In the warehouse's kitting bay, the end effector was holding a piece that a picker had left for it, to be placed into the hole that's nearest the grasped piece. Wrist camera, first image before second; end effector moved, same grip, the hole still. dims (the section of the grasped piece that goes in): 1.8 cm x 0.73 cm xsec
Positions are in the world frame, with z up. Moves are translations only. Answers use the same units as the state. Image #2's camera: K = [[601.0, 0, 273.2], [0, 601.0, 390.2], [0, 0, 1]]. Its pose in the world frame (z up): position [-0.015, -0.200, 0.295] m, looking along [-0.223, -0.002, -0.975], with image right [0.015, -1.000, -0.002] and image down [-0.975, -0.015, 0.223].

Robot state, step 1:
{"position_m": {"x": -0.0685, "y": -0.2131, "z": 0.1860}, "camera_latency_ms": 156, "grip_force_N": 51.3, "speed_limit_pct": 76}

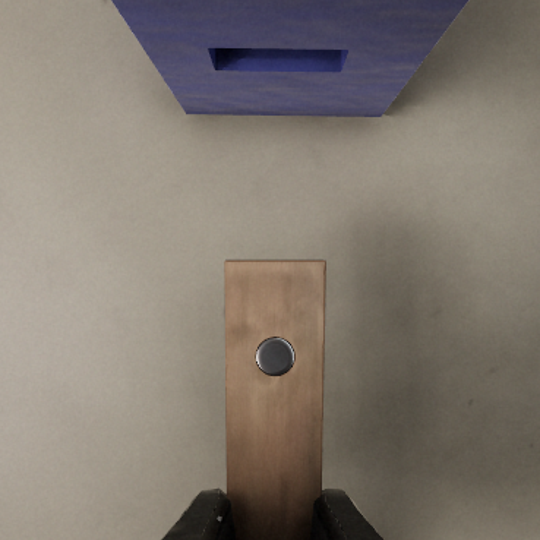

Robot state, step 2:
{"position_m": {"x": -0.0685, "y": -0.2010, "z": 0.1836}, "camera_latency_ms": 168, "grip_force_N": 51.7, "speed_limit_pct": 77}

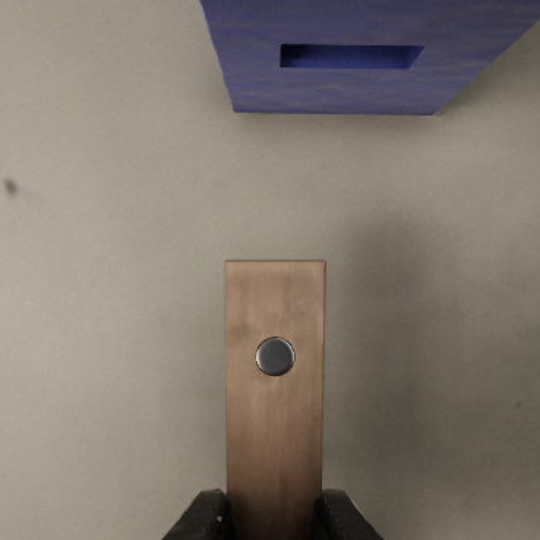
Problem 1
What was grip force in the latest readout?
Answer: 51.7 N
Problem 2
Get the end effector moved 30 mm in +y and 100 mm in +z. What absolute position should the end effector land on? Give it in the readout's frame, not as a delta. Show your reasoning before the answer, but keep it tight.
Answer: Now at {"x": -0.0685, "y": -0.2010, "z": 0.1836}
Move by {"x": 0.0000, "y": 0.0300, "z": 0.1000}
x: -0.0685 + 0.0000 = -0.0685
y: -0.2010 + 0.0300 = -0.1710
z: 0.1836 + 0.1000 = 0.2836
So: {"x": -0.0685, "y": -0.1710, "z": 0.2836}
